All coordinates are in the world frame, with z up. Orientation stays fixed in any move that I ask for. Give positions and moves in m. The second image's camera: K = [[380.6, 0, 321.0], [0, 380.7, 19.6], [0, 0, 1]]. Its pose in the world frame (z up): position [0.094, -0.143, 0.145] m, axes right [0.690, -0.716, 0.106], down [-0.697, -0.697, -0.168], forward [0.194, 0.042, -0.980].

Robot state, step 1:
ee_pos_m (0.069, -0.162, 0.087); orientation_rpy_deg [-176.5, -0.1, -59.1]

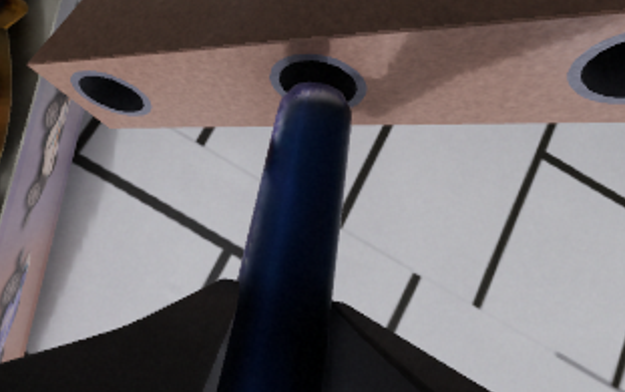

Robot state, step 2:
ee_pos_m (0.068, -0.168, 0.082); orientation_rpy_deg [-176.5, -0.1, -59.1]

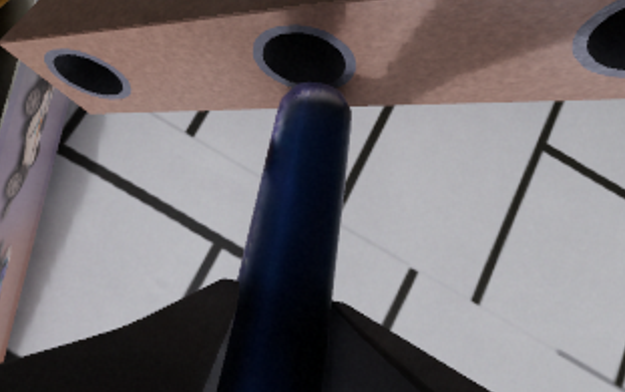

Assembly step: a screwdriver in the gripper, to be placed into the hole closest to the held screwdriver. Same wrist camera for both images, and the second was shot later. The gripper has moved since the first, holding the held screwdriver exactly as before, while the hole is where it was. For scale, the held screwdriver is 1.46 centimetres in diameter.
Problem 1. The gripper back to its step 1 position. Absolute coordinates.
(0.069, -0.162, 0.087)
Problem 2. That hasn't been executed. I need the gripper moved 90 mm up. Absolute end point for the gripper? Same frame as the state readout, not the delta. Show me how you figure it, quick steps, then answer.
Now at (0.068, -0.168, 0.082)
Move by (0.000, 0.000, 0.090)
x: 0.068 + 0.000 = 0.068
y: -0.168 + 0.000 = -0.168
z: 0.082 + 0.090 = 0.172
Answer: (0.068, -0.168, 0.172)
